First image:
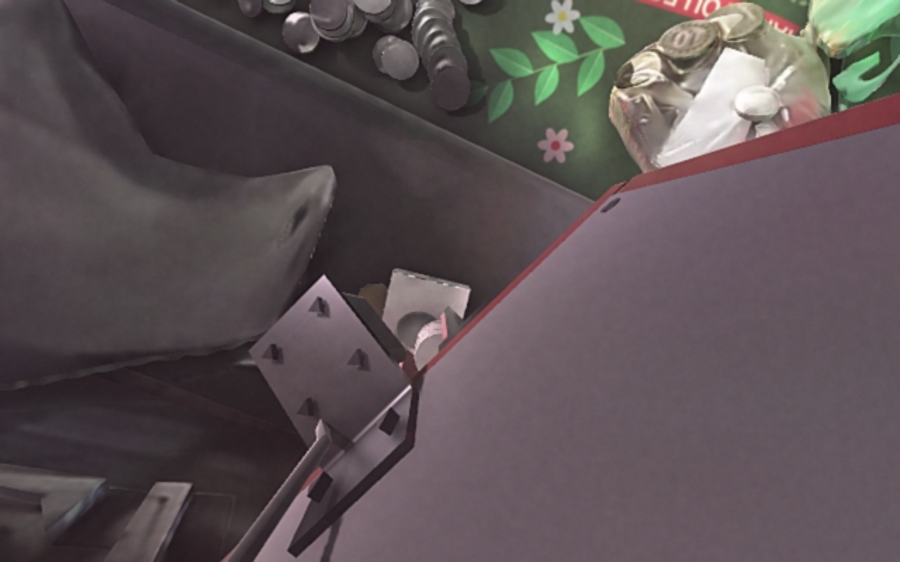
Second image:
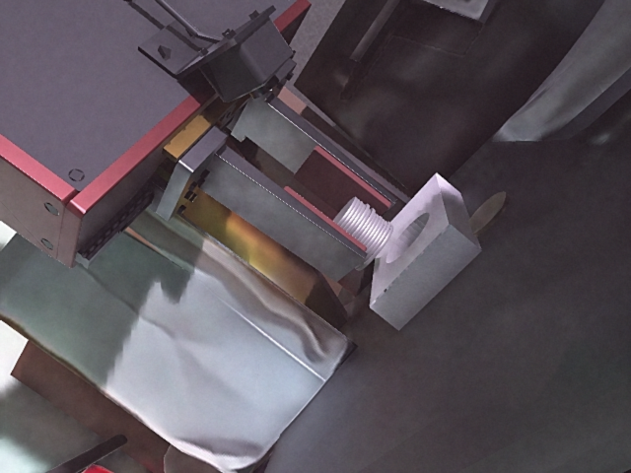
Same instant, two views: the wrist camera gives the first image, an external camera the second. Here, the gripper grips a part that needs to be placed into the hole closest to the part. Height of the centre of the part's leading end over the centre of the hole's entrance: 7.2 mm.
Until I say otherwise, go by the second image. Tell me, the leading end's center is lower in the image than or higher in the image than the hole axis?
Lower
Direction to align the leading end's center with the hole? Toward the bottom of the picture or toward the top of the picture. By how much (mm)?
Up, 12.3 mm
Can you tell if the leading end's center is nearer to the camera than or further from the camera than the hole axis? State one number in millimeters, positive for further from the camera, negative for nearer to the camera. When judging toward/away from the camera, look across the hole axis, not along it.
3.0
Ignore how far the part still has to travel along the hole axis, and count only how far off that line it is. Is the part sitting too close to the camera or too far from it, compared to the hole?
Too far
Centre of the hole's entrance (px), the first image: (418, 334)
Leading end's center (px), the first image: (439, 342)
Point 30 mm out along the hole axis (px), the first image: (413, 353)
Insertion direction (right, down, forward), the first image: [-0.02, -0.14, 0.99]
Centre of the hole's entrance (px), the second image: (407, 237)
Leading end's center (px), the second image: (375, 248)
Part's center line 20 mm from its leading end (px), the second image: (339, 219)
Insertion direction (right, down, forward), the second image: [0.77, 0.62, 0.10]
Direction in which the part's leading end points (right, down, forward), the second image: [0.79, 0.61, 0.09]
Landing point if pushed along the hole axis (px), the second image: (388, 258)
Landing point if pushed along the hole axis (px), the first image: (439, 338)
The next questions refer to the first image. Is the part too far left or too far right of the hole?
right
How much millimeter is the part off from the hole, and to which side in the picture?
12.6 mm to the right
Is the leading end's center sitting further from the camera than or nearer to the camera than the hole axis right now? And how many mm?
Further, 0.8 mm
